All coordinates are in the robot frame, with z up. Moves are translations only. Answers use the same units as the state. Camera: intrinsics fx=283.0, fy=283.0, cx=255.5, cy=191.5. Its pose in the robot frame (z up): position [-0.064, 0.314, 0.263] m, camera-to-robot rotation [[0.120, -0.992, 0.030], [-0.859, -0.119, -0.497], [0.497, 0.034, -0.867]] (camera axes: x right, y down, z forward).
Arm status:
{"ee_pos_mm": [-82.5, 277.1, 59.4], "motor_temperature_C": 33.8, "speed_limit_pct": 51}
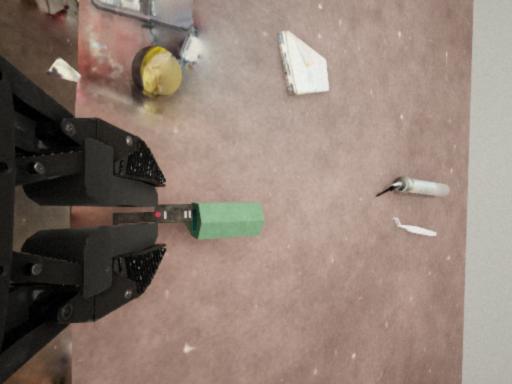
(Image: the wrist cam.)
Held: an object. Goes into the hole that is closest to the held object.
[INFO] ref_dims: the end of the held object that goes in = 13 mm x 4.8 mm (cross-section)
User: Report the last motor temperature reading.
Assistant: 33.8 C

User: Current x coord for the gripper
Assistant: -82.5 mm
